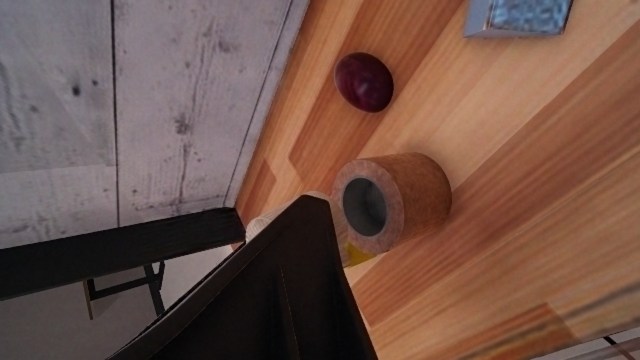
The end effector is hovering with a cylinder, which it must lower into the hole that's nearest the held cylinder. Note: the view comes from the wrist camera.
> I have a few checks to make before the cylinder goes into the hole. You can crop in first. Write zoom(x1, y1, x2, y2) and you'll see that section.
zoom(280, 120, 460, 300)
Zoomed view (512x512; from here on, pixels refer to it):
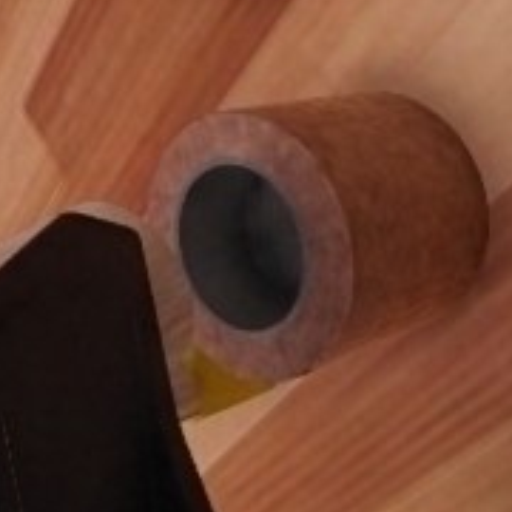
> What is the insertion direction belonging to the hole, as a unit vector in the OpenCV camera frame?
[0.78, -0.14, 0.61]
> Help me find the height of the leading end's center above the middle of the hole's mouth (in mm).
29.6 mm
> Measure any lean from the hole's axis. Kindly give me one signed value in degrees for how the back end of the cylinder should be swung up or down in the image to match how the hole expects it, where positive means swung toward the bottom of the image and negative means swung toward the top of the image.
-12°
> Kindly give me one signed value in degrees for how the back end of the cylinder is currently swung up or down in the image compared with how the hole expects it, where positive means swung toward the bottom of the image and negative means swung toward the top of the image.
+12°
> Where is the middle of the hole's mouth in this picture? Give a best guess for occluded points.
(236, 248)
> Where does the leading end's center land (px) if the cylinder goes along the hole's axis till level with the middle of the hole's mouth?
(251, 251)
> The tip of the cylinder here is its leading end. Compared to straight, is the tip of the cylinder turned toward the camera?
No
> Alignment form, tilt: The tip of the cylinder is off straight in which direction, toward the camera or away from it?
The tip is off straight by 8° away from the camera.
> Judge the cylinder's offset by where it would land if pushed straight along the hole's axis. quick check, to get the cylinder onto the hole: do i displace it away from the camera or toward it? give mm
away from the camera, 3.3 mm
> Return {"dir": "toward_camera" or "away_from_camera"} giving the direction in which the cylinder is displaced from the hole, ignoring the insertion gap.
{"dir": "toward_camera"}
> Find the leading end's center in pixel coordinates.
(118, 289)
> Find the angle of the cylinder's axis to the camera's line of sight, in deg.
47°
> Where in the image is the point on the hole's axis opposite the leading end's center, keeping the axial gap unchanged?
(103, 284)
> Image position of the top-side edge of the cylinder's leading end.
(80, 204)
